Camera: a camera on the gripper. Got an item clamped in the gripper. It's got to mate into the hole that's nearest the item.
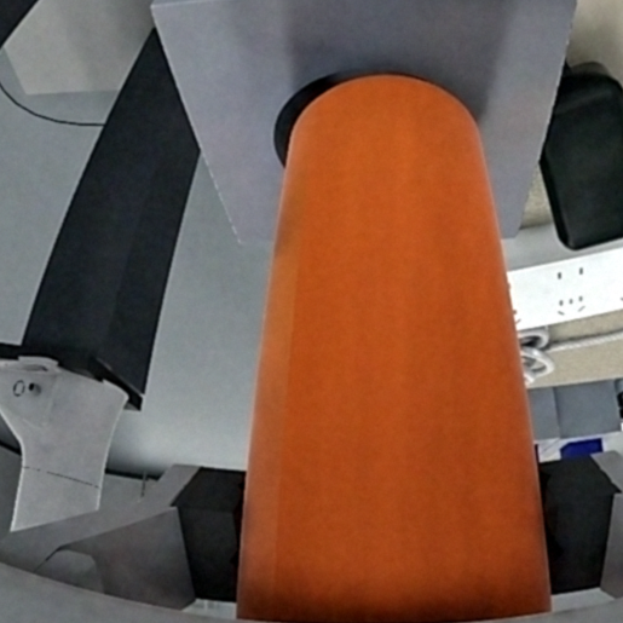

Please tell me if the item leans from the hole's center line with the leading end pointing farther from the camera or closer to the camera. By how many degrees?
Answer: 4° farther
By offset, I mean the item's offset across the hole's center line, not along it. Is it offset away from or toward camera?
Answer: Toward
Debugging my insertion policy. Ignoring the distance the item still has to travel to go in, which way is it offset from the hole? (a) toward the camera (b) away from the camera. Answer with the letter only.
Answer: a
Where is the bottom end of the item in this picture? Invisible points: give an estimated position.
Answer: [385, 152]
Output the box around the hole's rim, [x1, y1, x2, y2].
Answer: [275, 67, 468, 204]
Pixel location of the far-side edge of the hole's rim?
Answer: [372, 205]
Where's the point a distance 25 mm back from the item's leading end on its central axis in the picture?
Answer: [387, 234]
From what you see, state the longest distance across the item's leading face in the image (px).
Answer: 189
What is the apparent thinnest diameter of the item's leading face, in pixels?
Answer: 139
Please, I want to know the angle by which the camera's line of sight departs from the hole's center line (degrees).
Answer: 46
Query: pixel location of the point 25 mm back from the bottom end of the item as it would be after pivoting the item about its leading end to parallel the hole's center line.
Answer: [387, 239]
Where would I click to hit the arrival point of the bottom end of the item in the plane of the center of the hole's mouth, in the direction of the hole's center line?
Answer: [384, 132]
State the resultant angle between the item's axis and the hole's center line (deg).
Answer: 4
